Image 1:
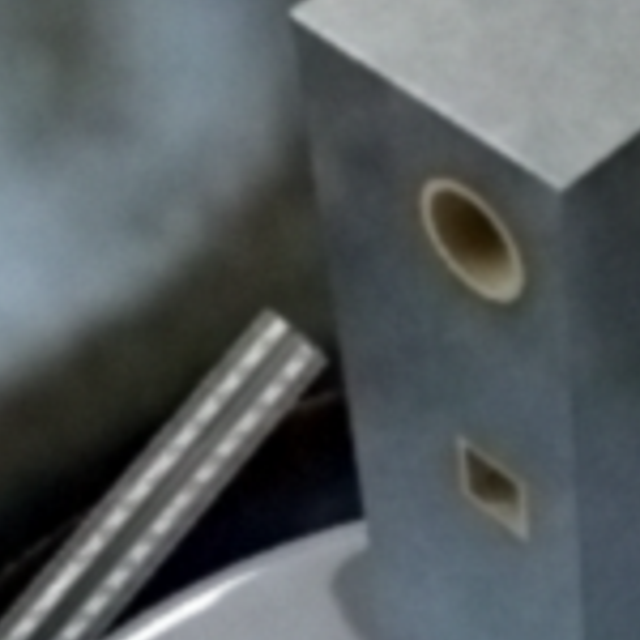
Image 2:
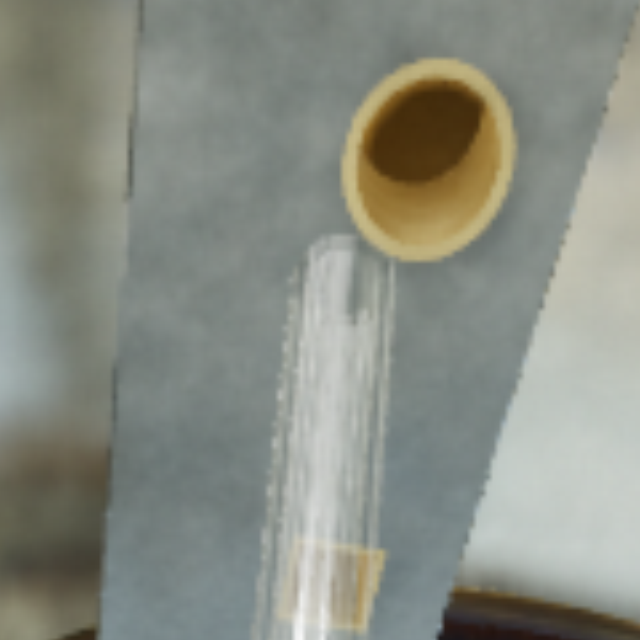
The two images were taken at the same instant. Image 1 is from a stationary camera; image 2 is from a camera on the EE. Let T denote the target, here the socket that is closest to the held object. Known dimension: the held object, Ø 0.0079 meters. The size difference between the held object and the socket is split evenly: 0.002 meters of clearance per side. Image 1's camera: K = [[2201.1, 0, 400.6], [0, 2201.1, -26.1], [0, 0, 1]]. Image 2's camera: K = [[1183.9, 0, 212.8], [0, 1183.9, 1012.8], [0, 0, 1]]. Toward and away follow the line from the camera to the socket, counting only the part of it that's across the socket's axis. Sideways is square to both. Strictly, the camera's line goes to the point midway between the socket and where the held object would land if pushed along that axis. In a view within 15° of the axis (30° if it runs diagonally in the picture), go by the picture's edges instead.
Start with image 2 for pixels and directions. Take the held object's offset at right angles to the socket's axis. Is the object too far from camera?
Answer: Yes
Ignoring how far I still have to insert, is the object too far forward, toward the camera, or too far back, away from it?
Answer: It's too far back.
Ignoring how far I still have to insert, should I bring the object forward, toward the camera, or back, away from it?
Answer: I should bring it forward.
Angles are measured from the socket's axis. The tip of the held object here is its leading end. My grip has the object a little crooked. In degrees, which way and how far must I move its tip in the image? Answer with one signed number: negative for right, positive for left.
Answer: 7°
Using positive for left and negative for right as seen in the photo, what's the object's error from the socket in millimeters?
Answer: +7 mm
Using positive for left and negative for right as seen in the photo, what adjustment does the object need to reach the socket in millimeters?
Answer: -7 mm
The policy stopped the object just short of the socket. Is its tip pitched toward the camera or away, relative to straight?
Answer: Its tip is pitched toward the camera.
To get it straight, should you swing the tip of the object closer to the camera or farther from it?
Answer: farther
